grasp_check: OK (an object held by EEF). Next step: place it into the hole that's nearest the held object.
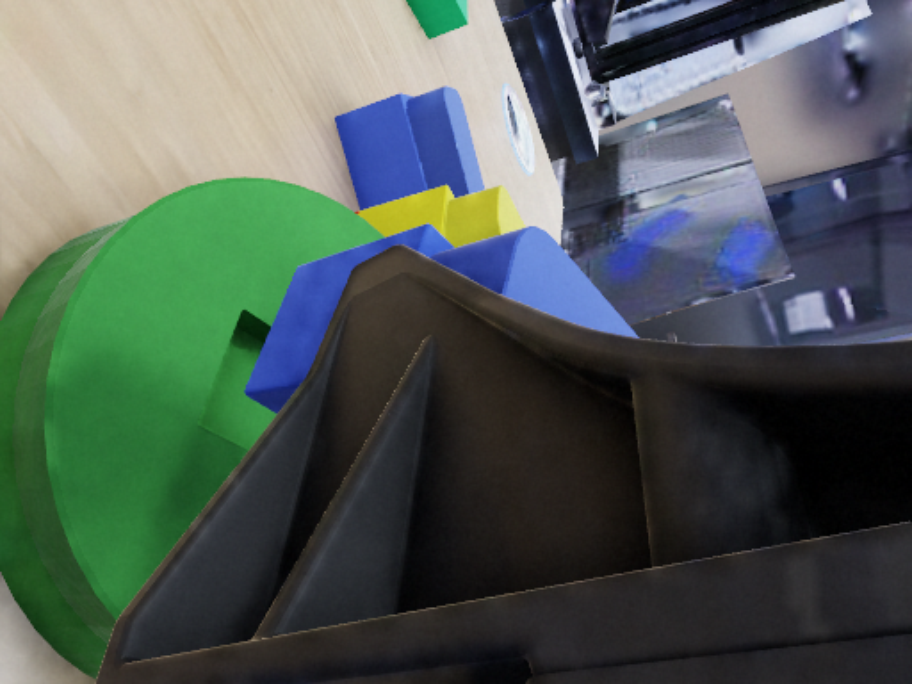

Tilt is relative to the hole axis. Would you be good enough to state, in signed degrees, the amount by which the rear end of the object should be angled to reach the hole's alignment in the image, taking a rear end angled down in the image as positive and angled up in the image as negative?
-4°
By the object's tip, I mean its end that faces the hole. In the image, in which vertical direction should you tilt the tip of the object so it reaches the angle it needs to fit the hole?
Down
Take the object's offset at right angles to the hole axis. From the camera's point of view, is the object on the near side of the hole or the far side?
The near side.
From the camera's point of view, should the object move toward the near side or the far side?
Toward the far side.
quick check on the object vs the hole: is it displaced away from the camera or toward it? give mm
toward the camera, 16.0 mm
